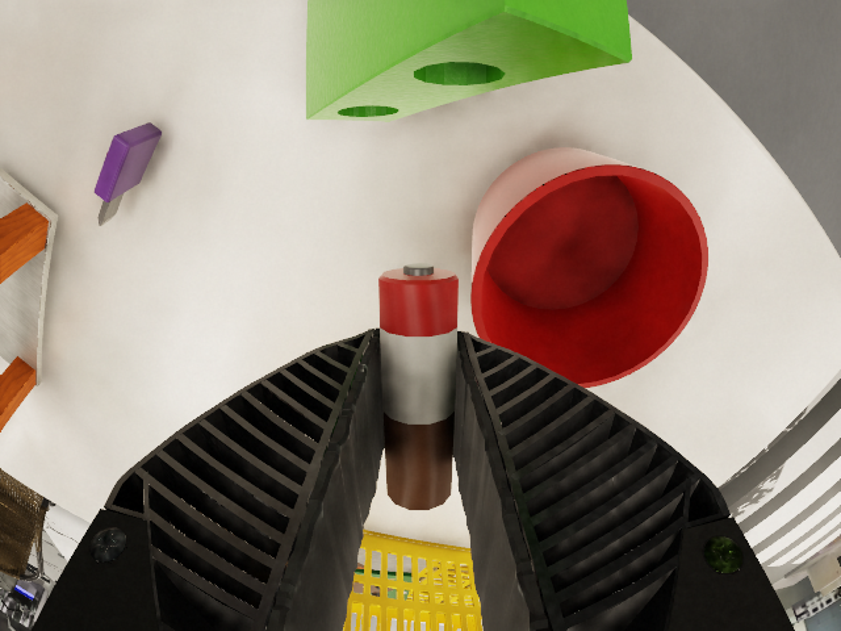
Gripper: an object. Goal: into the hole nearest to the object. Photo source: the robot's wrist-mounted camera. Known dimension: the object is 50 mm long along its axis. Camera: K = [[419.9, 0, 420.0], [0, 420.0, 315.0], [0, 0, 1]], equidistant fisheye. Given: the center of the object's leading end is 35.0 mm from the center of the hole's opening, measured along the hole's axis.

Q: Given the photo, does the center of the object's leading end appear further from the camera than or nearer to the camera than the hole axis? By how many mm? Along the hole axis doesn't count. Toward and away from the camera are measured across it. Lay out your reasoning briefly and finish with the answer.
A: Leading end at (418, 265), hole at (459, 74)
Gap along the axis ≈ 35.0 mm
Pushed straight in, it lands at (415, 69)
Its miss has a component of 6.1 px nearer to the camera
Scale that way ≈ 1.47 px/mm
Offset = 6.1 / 1.47 = 4.1 mm
Answer: 4.1 mm nearer

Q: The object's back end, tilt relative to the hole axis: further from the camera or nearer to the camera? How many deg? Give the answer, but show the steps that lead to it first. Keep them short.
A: Leading end at (418, 265)
50 mm back along its center line: (419, 491)
If it were straight, that would be at (422, 488)
The difference has a component of 3.4 px nearer to the camera
At about 2.86 px/mm, that's 3.4 / 2.86 = 1.2 mm
Its back end leans asin(1.2 / 50) = 1° that way, so its leading end points further from the camera
Answer: 1° nearer

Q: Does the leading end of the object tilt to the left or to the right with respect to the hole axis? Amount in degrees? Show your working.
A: Leading end at (418, 265)
50 mm back along its center line: (419, 491)
If it were straight, that would be at (422, 488)
The difference has a component of 2.8 px to the left
At about 4.47 px/mm, that's 2.8 / 4.47 = 0.6 mm
Its back end leans asin(0.6 / 50) = 1° that way, so its leading end points to the right
Answer: 1° right
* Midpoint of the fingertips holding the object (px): (419, 388)
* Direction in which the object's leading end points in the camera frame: [0.00, -0.96, -0.27]
